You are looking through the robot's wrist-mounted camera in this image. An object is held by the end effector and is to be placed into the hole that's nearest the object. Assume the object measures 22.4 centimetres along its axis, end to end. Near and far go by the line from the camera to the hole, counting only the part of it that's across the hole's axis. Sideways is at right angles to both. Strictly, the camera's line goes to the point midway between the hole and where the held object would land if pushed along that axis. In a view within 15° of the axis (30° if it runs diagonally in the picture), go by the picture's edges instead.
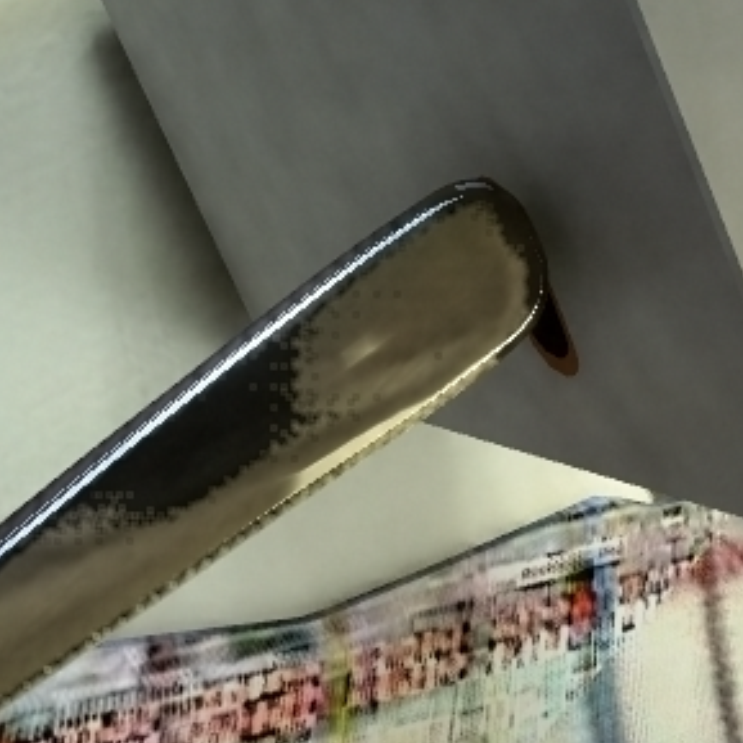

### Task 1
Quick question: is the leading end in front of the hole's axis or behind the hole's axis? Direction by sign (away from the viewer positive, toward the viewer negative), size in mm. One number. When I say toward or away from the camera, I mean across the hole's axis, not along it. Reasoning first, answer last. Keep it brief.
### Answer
Leading end at [532, 228], hole at [524, 277]
Gap along the axis ≈ 1.1 mm
Pushed straight in, it lands at [538, 223]
Its miss has a component of 43.8 px toward the viewer
Scale that way ≈ 4.77 px/mm
Offset = 43.8 / 4.77 = 9.2 mm
Final answer: -9.2
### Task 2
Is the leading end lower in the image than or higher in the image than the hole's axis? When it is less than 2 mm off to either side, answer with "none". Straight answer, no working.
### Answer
Higher
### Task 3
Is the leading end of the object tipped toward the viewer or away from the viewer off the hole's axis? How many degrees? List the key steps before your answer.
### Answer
Leading end at [532, 228]
50 mm back along its center line: [125, 528]
If it were straight, that would be at [130, 522]
The difference has a component of 9.8 px away from the viewer
At about 2.44 px/mm, that's 9.8 / 2.44 = 4.0 mm
Its tail end leans asin(4.0 / 50) = 5° that way, so its leading end points toward the viewer
Final answer: 5 degrees toward
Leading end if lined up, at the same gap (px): [517, 282]
